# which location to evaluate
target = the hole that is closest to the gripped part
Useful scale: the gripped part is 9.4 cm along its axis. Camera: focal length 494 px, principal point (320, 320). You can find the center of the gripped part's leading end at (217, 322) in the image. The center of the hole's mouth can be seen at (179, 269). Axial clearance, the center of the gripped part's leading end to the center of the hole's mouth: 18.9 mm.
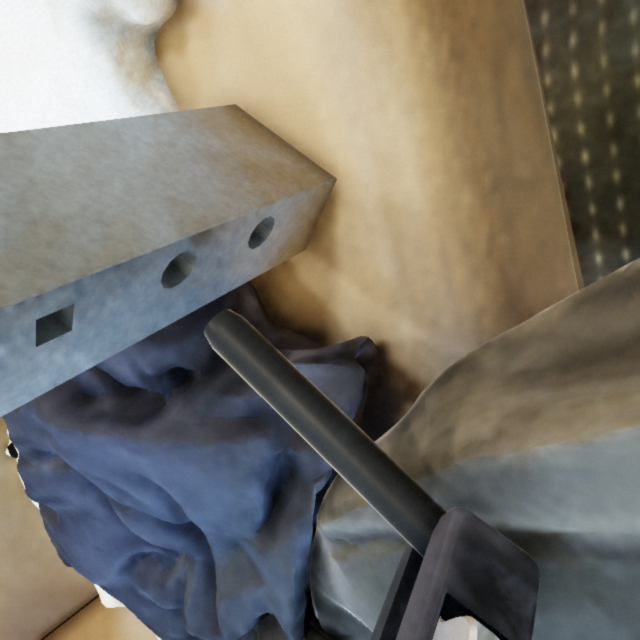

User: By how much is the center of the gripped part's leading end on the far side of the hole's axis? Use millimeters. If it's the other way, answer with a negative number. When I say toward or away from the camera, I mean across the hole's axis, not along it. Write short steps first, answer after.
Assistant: Leading end at (217, 322), hole at (179, 269)
Gap along the axis ≈ 18.9 mm
Pushed straight in, it lands at (165, 278)
Its miss has a component of 4.2 px toward the camera
Scale that way ≈ 1.83 px/mm
Offset = 4.2 / 1.83 = 2.3 mm
=> -2.3
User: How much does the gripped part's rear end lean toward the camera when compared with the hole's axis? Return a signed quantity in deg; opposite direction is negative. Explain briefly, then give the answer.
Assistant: If it were straight, the gripped part would be seen about 69° from end-on
It's seen about 69° from end-on
Its rear end leans 69 - 69 = 0°
=> 0
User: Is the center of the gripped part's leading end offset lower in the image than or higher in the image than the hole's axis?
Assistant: Lower
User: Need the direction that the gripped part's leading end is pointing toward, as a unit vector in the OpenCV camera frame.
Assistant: [-0.72, -0.66, 0.22]
